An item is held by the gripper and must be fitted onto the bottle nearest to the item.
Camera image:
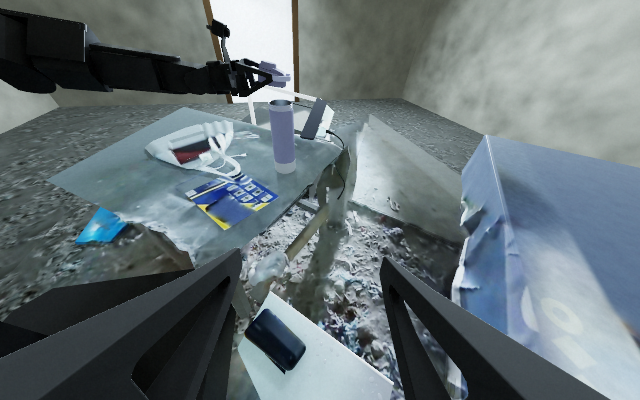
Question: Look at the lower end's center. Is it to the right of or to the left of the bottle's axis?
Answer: Left

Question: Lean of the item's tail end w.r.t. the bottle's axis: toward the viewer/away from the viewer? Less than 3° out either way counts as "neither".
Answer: neither

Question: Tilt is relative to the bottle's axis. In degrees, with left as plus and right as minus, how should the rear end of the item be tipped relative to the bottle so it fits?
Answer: +10°
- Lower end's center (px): (272, 83)
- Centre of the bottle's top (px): (280, 102)
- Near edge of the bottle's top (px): (281, 106)
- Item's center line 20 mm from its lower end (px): (272, 74)
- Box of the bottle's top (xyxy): [268, 99, 292, 106]
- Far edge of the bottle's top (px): (280, 99)
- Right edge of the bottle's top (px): (292, 102)
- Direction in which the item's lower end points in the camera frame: [-0.23, 0.75, 0.62]
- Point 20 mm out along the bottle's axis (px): (279, 94)
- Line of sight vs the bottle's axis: 75°
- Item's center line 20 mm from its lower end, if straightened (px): (271, 74)
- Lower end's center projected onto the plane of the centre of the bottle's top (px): (273, 101)
